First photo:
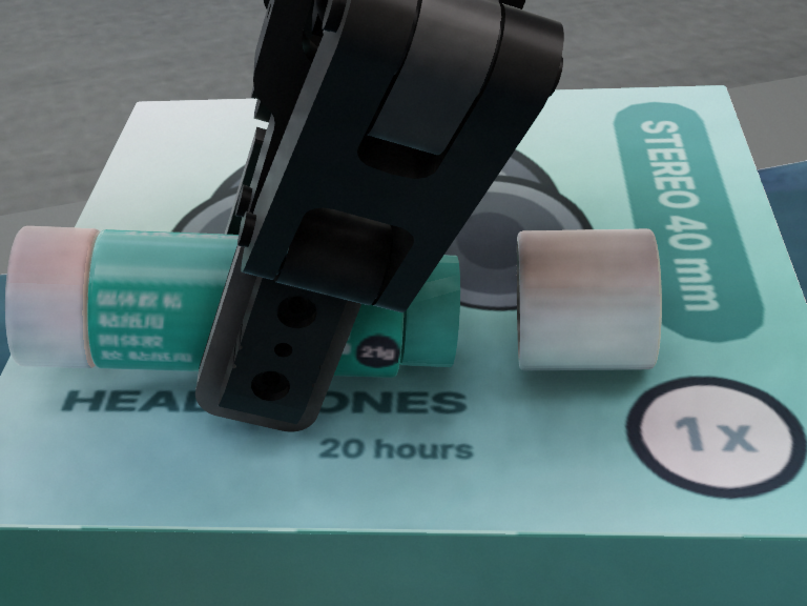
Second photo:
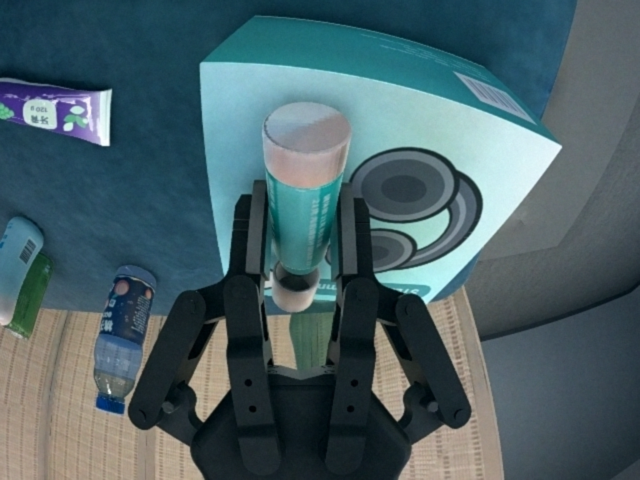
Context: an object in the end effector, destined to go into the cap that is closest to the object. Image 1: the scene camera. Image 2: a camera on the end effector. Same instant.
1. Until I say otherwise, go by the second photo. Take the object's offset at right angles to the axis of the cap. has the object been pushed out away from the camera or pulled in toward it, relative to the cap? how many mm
pushed out away from the camera, 2.4 mm
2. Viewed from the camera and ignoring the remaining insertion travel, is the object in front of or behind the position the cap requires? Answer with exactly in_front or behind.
behind
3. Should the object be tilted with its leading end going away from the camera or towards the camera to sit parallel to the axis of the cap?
Towards
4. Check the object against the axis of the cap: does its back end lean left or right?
Left
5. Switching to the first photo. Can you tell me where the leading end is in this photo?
[454, 311]
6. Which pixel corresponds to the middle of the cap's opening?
[518, 300]
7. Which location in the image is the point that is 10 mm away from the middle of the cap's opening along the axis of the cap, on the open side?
[464, 301]
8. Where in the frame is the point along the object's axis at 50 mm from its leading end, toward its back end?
[184, 301]
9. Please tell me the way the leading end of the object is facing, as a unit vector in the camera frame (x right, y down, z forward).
[1.00, 0.04, 0.07]
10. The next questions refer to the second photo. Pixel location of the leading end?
[299, 256]
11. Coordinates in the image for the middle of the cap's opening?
[296, 272]
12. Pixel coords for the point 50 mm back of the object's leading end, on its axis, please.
[303, 190]
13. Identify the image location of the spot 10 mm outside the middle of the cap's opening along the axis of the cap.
[298, 262]
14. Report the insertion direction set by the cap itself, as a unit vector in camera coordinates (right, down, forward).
[-0.17, 0.61, 0.78]
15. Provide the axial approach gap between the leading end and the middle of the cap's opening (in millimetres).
12.0 mm
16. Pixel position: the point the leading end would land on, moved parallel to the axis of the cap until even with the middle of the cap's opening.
[297, 268]
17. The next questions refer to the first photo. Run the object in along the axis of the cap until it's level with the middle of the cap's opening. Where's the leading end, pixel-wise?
[518, 310]
